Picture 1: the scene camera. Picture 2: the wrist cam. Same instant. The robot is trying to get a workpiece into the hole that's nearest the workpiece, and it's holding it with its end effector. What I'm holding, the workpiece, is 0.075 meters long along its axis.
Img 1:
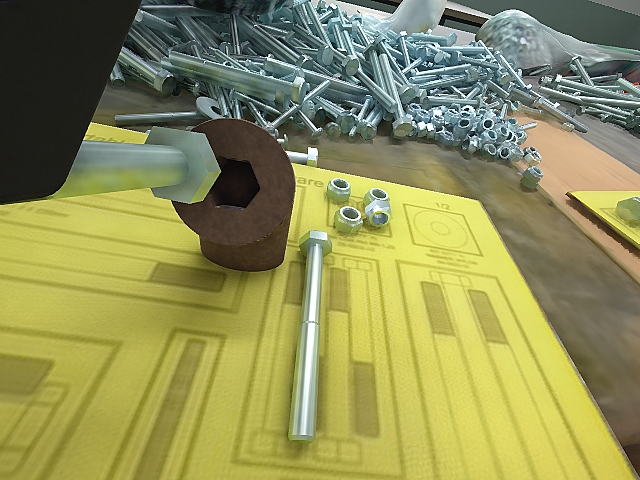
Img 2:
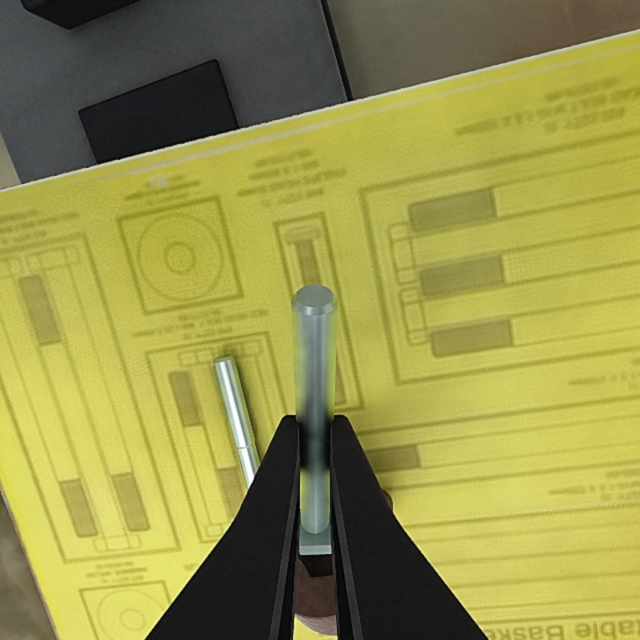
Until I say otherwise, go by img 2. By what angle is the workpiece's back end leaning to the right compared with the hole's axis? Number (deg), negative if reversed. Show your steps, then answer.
Leading end at (315, 530)
50 mm back along its center line: (314, 399)
If it were straight, that would be at (248, 433)
The difference has a component of 62.0 px to the right
At about 5.13 px/mm, that's 62.0 / 5.13 = 12.1 mm
Its back end leans asin(12.1 / 50) = 14° that way, so its leading end points to the left
Answer: 14
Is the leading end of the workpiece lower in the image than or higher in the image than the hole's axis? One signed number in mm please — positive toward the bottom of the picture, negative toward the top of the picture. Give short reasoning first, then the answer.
Leading end at (315, 530), hole at (321, 550)
Gap along the axis ≈ 22.3 mm
Pushed straight in, it lands at (334, 559)
Its miss has a component of 10.3 px toward the bottom of the picture
Scale that way ≈ 3.64 px/mm
Offset = 10.3 / 3.64 = 2.8 mm
Answer: 2.8
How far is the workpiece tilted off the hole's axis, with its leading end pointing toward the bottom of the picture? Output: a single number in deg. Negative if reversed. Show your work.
Leading end at (315, 530)
50 mm back along its center line: (314, 399)
If it were straight, that would be at (248, 433)
The difference has a component of 30.8 px toward the top of the picture
At about 4.6 px/mm, that's 30.8 / 4.6 = 6.7 mm
Its back end leans asin(6.7 / 50) = 8° that way, so its leading end points toward the bottom of the picture
Answer: 8
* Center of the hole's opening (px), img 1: (231, 184)
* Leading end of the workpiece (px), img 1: (189, 165)
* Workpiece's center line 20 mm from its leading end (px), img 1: (99, 167)
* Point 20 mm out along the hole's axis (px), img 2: (303, 524)
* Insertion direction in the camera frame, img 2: [0.24, 0.65, 0.72]
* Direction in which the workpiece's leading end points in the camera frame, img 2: [0.00, 0.76, 0.65]
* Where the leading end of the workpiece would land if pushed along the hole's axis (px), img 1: (219, 171)
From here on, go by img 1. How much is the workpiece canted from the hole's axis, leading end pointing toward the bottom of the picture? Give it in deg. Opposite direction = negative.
-5
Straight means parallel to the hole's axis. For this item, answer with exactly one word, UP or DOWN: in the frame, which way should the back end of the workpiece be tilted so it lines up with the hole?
UP
